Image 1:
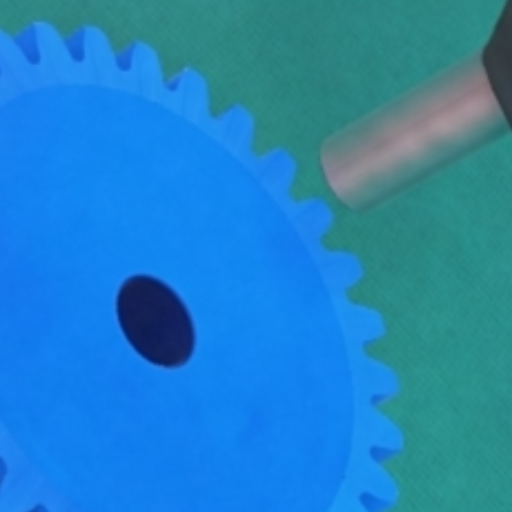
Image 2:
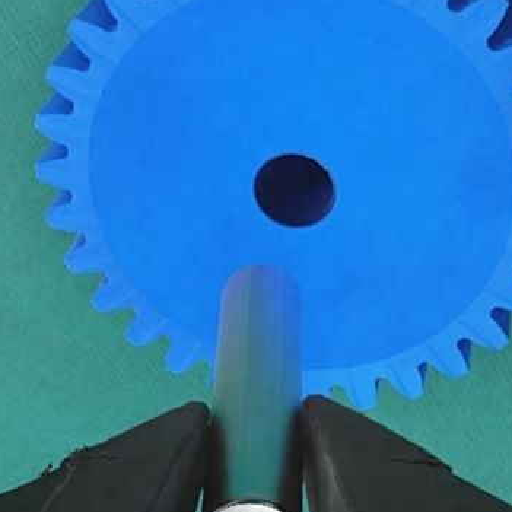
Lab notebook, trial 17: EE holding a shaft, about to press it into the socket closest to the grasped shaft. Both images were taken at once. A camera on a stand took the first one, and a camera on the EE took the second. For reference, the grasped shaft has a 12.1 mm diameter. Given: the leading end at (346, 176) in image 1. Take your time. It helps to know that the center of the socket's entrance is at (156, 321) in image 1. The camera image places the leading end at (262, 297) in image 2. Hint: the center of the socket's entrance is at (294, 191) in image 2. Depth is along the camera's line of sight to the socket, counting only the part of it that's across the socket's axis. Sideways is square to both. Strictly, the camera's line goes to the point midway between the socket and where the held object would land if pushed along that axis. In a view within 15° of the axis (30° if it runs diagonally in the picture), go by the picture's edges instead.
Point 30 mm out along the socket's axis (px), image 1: (291, 234)
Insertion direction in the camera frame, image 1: [-0.66, 0.40, 0.64]
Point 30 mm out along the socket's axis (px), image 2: (264, 274)
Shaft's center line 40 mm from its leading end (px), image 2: (254, 467)
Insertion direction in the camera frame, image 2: [0.23, -0.54, 0.81]
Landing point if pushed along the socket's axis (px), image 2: (304, 176)
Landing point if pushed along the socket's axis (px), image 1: (155, 299)
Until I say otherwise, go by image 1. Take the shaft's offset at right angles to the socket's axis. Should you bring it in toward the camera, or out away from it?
In toward the camera
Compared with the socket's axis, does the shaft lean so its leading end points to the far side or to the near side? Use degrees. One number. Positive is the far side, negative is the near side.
-9
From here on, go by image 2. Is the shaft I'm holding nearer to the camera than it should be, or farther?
It's nearer than it should be.
